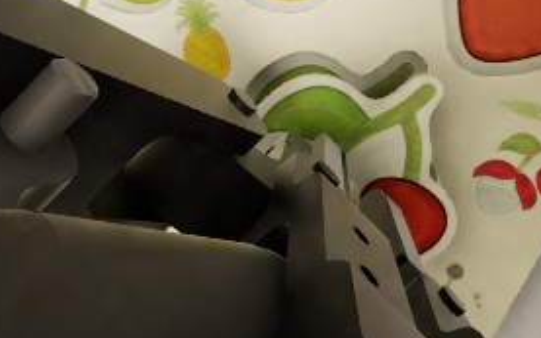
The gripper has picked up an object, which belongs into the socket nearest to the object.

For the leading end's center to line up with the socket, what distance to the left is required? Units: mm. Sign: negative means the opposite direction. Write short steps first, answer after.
Leading end at [319, 187], socket at [309, 163]
Gap along the axis ≈ 8.5 mm
Pushed straight in, it lands at [319, 176]
Its miss has a component of 11.1 px to the right
Scale that way ≈ 3.79 px/mm
Offset = 11.1 / 3.79 = 2.9 mm
Final answer: 2.9

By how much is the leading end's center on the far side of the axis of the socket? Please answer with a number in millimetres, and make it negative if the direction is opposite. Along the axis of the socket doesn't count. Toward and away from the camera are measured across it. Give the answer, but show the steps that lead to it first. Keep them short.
Leading end at [319, 187], socket at [309, 163]
Gap along the axis ≈ 8.5 mm
Pushed straight in, it lands at [319, 176]
Its miss has a component of 11.5 px further from the camera
Scale that way ≈ 3.64 px/mm
Offset = 11.5 / 3.64 = 3.2 mm
Final answer: 3.2

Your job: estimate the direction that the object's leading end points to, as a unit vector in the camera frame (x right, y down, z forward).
[0.12, -0.14, 0.98]
